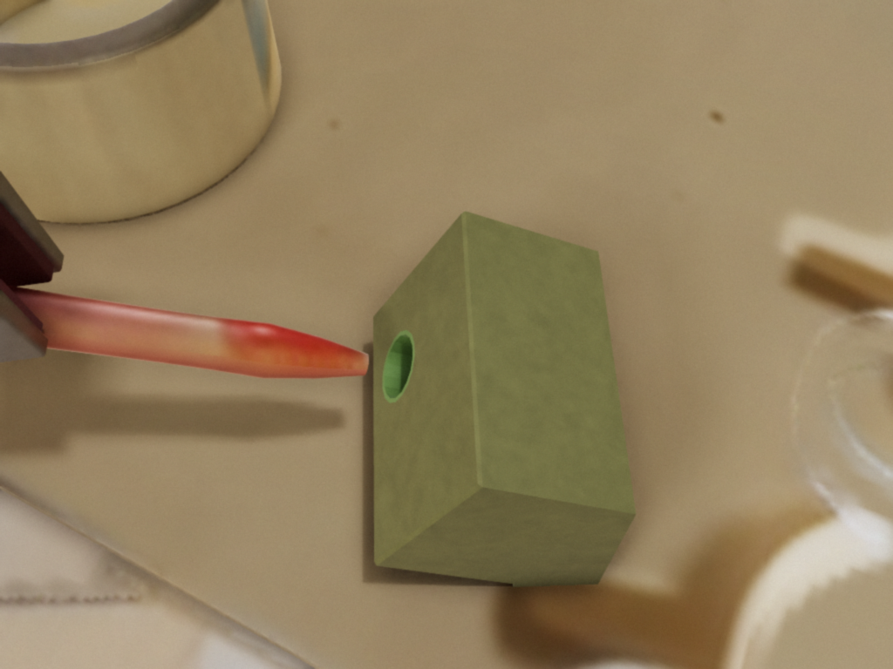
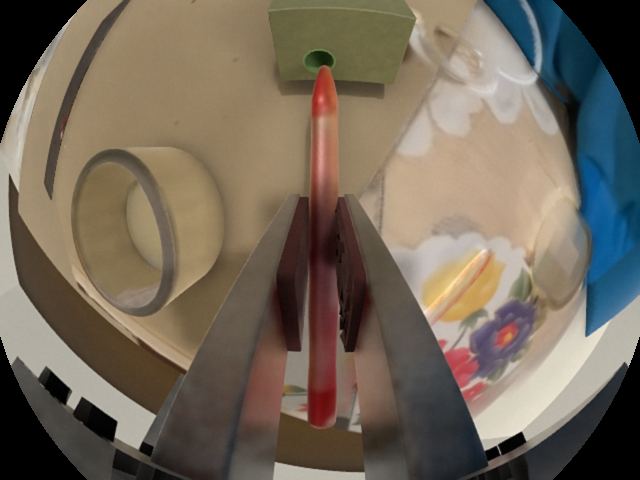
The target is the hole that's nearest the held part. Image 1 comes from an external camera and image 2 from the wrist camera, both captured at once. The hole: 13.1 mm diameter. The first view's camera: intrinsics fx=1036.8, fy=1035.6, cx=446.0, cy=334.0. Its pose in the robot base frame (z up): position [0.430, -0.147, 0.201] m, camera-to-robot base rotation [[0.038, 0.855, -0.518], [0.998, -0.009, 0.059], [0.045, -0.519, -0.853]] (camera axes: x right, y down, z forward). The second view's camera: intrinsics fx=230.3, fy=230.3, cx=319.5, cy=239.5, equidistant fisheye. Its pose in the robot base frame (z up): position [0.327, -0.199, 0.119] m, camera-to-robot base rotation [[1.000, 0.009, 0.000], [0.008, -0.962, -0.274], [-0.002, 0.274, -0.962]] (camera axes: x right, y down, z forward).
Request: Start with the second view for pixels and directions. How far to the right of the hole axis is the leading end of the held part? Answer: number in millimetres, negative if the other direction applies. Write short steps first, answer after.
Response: Leading end at (324, 68), hole at (319, 61)
Gap along the axis ≈ 8.0 mm
Pushed straight in, it lands at (324, 58)
Its miss has a component of 5.3 px right
Scale that way ≈ 2.22 px/mm
Offset = 5.3 / 2.22 = 2.4 mm
Answer: 2.4
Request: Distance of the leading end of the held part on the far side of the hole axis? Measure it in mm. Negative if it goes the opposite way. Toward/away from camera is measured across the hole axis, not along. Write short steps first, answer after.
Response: The second view: leading end at (324, 68), hole at (319, 61)
The first view: leading end at (365, 364), hole at (398, 366)
Let g be the gap along the axis, d the offset away from the second view's camera, and s the offset to the right in the second view
s ≈ 2.4 mm
In the second view it looks 3.2 mm out along the axis: 0.59 g + 0.81 d - 0.01 s = 3.2
In the first view it looks 6.3 mm out along the axis: 0.92 g + 0.32 d - 0.21 s = 6.3
Solving: g = 8.1 mm, d = -1.9 mm
Answer: -1.9
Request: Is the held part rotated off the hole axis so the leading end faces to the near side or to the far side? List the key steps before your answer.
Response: Leading end at (324, 68)
50 mm back along its center line: (324, 173)
If it were straight, that would be at (324, 165)
The difference has a component of 9.6 px to the far side
At about 1.33 px/mm, that's 9.6 / 1.33 = 7.2 mm
Its tail end leans asin(7.2 / 50) = 8° that way, so its leading end points to the near side
Answer: Near side
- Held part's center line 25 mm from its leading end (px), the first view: (238, 347)
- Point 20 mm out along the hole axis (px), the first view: (305, 345)
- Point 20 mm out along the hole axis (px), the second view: (318, 88)
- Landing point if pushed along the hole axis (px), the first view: (402, 372)
